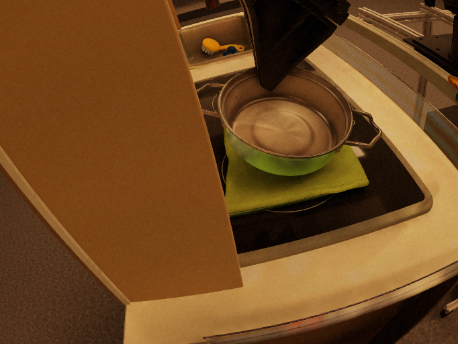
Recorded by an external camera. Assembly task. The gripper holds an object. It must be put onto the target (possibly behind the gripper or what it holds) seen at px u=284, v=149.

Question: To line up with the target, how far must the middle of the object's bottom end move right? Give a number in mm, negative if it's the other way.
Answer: 0.7

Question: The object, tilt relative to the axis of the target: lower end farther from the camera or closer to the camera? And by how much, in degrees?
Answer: 8.7 degrees farther

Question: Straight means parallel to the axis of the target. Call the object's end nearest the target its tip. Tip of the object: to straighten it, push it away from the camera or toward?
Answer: Toward

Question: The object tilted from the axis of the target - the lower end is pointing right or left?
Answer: Left

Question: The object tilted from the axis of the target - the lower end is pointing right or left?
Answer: Left
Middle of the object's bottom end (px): (282, 132)
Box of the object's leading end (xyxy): [229, 98, 334, 176]
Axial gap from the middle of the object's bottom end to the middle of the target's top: 15.9 mm
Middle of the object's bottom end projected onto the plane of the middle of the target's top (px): (283, 148)
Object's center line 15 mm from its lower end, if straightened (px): (281, 116)
